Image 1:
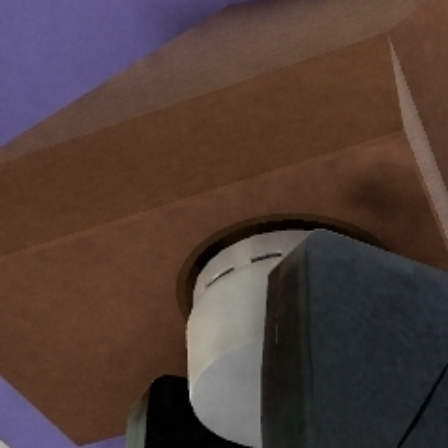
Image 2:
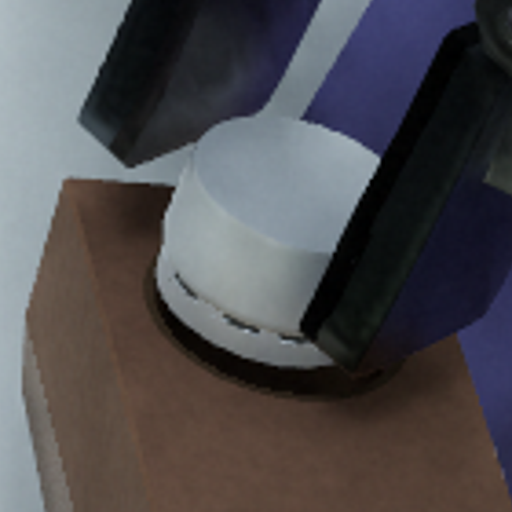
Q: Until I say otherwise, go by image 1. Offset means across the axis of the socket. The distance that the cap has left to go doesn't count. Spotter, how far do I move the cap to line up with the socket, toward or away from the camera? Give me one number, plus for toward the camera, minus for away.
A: -2 mm

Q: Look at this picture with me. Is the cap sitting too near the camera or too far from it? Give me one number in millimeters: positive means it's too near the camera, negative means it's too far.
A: +2 mm

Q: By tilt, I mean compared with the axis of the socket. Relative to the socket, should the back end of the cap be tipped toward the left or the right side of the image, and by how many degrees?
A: Toward the left side, 2 degrees

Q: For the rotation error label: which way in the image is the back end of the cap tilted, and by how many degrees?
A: Right, 2°

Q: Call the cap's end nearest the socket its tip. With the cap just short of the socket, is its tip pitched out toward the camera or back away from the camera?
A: Out toward the camera
